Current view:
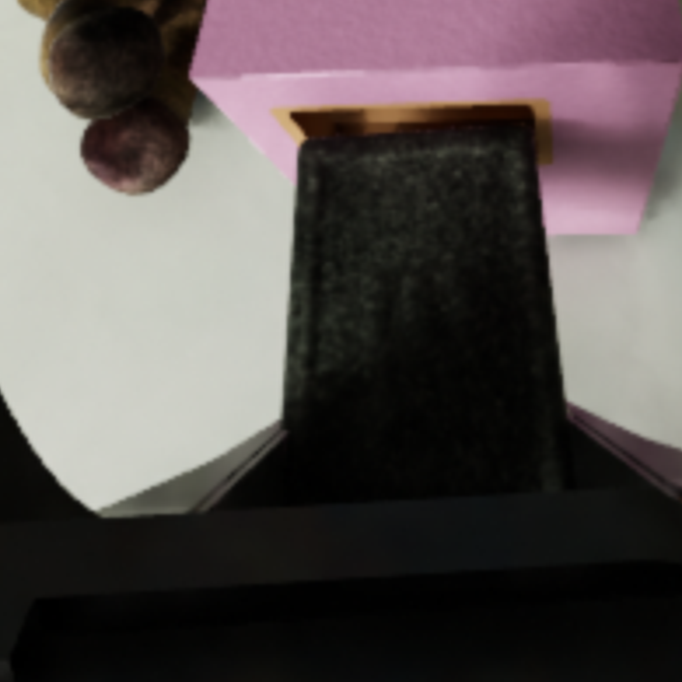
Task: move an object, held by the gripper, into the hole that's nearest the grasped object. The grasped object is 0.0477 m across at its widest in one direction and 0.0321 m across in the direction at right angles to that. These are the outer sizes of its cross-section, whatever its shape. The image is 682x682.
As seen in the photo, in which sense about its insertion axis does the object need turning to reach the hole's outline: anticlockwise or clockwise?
anticlockwise
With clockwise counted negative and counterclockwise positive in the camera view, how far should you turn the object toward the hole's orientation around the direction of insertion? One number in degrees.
+5°
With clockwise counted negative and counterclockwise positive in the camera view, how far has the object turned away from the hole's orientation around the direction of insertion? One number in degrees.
-5°
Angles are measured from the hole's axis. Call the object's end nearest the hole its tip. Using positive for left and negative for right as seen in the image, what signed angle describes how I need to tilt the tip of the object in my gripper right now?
-4°
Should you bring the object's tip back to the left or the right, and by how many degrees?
The right, 4°
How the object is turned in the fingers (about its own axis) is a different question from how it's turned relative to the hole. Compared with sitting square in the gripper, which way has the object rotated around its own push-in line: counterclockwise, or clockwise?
It has rotated counterclockwise, by 4 degrees.
